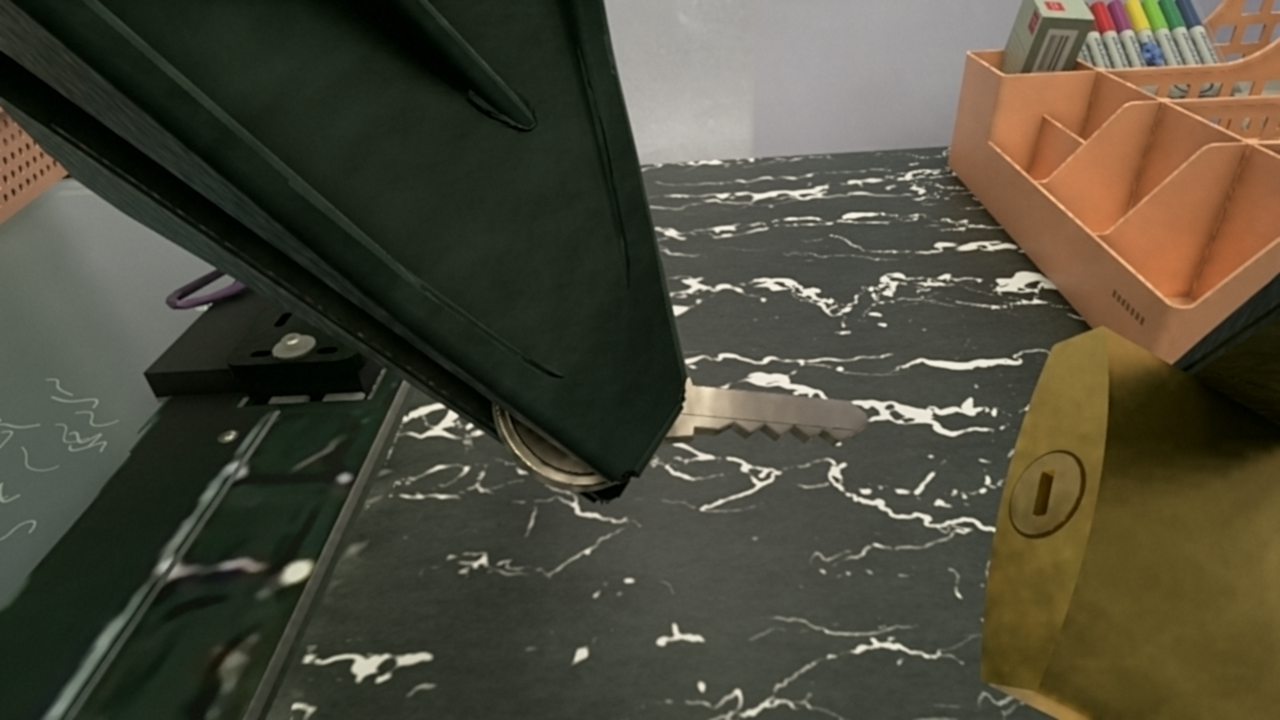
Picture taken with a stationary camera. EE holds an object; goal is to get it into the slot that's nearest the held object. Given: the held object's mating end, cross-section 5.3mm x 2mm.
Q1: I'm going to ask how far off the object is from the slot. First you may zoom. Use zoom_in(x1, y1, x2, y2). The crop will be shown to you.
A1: zoom_in(720, 170, 1270, 720)
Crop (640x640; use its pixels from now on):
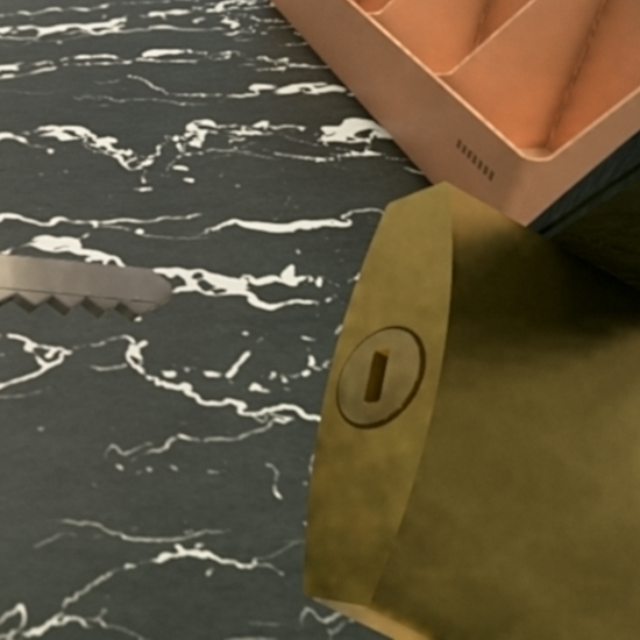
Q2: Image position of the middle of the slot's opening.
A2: (376, 375)
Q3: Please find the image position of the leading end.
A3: (167, 291)
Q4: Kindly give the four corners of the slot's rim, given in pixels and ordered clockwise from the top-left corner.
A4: (373, 350), (390, 347), (380, 402), (363, 404)
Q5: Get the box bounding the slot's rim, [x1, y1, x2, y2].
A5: [363, 347, 390, 404]
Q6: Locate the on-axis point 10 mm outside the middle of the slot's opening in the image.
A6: (298, 335)
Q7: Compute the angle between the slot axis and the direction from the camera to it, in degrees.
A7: 53.9 degrees
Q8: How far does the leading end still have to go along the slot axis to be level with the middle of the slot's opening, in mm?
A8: 26.4 mm
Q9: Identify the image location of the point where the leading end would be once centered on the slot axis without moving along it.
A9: (163, 265)
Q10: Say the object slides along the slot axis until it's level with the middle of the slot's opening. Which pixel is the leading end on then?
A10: (389, 405)
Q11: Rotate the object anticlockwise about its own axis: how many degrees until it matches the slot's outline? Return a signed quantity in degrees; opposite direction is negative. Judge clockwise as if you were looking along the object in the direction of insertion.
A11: -12.1
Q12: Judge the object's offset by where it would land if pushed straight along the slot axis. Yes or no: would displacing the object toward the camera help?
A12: No
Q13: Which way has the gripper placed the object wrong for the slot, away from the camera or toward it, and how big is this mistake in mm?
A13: Toward the camera, 3.8 mm.
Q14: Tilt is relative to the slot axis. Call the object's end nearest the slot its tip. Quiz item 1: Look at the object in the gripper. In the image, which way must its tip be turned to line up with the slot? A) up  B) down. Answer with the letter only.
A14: B
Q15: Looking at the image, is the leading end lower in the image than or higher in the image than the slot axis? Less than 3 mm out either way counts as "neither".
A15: neither
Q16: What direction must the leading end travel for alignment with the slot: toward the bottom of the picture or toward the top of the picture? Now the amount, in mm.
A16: Up, 2.1 mm
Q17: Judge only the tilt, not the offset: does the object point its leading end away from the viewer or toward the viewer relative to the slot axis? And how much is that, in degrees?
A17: Away, 9.4 degrees
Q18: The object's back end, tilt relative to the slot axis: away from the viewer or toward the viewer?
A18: Toward
